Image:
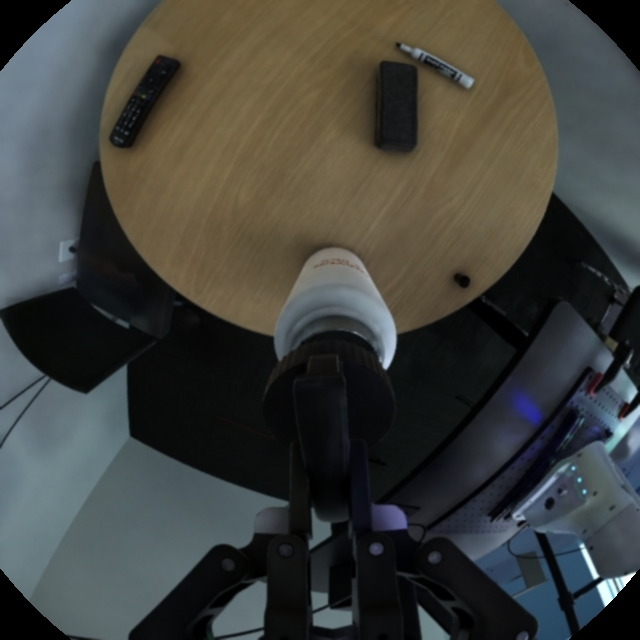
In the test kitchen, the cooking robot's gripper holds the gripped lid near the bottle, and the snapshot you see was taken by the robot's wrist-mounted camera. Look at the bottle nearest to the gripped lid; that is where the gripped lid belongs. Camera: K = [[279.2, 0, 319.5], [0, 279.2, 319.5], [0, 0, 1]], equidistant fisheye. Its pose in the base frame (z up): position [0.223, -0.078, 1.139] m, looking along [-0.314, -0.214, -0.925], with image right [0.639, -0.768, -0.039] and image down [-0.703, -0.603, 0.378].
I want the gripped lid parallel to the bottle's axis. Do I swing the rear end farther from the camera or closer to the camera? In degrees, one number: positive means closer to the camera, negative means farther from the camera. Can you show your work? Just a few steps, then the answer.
If it were straight, the gripped lid would be seen about 37° from end-on
It's seen about 37° from end-on
Its rear end leans 37 - 37 = 0°
Answer: 0

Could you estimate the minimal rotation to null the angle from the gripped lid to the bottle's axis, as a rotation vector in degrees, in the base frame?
[0, -1, 0]

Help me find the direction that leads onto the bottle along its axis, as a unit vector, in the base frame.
[0.00, 0.00, -1.00]

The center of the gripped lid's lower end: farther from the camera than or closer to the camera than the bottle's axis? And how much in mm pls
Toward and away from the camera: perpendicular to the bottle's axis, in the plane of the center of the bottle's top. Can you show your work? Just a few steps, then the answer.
Leading end at (329, 393), bottle at (335, 370)
Gap along the axis ≈ 19.6 mm
Pushed straight on, it lands at (329, 374)
Its miss has a component of 4.9 px farther from the camera
Scale that way ≈ 1.35 px/mm
Offset = 4.9 / 1.35 = 3.6 mm
Answer: farther, 3.6 mm

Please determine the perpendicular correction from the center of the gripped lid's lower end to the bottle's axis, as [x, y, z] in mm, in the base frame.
[5.3, -0.6, 0.0]

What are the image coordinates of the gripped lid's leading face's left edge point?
(269, 393)

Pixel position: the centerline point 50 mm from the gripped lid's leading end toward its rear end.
(329, 462)

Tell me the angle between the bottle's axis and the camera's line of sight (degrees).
32 degrees

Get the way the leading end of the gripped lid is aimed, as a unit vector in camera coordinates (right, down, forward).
[0.03, -0.36, 0.93]

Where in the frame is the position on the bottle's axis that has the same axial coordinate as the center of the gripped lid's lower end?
(336, 388)
